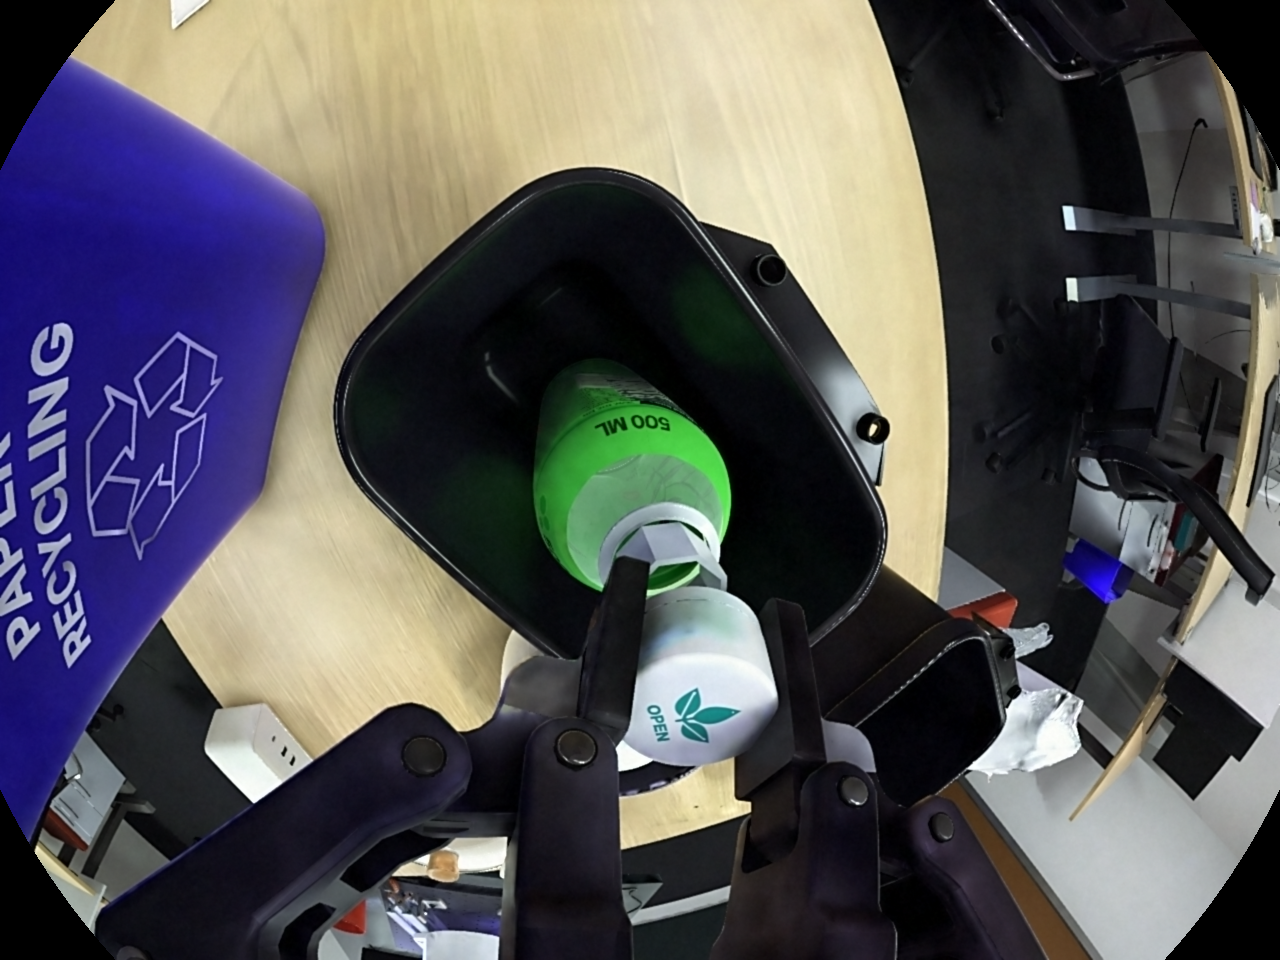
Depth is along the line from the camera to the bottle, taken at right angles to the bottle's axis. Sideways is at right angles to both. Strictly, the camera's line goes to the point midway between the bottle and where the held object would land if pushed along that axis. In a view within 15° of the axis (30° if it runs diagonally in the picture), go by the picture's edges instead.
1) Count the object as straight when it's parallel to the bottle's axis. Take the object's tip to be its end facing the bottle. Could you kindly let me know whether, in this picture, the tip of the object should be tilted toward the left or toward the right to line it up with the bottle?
The tip should be tilted toward the left.
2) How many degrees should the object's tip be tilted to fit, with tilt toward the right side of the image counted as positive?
-11.1°
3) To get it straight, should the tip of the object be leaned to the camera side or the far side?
Lean it 4.5° to the camera side.
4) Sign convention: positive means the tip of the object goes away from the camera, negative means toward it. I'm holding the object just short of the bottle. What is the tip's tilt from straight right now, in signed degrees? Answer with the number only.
4.5
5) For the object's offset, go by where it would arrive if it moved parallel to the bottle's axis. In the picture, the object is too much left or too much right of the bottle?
Too much left
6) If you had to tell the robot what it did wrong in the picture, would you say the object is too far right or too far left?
I'd say it's too far left.
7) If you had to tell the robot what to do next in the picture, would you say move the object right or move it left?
I'd say move it right.
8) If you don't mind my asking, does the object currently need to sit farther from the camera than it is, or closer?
closer
